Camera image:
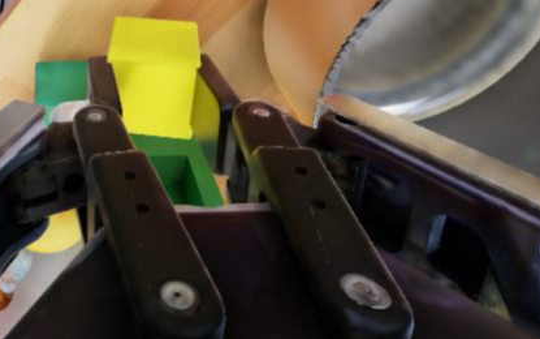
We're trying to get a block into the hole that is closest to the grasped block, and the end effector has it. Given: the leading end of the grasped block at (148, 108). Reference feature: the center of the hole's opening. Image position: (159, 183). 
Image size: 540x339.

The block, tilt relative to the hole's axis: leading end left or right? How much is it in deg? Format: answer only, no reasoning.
right, 1°

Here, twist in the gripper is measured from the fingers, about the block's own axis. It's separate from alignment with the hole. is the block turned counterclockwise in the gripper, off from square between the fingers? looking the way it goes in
no

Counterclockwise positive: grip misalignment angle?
-11°

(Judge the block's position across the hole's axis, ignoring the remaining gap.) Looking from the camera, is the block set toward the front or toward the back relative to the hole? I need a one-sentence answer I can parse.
It is set toward the front.

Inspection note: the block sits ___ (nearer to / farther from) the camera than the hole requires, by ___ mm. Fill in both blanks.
Nearer to, 6.6 mm

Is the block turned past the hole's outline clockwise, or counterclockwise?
clockwise

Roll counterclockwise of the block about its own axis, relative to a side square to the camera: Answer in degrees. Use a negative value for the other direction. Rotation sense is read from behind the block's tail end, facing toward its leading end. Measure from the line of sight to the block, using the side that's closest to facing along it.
1

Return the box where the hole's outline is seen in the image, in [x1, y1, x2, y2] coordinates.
[117, 155, 206, 215]

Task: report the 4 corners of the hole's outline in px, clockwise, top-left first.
(117, 156), (187, 155), (206, 213), (127, 215)

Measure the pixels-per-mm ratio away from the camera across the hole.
1.8

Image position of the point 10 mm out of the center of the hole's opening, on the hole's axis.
(161, 165)

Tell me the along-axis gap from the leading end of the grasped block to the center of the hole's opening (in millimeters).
42.3 mm

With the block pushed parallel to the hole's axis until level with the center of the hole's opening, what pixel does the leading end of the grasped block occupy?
(139, 192)
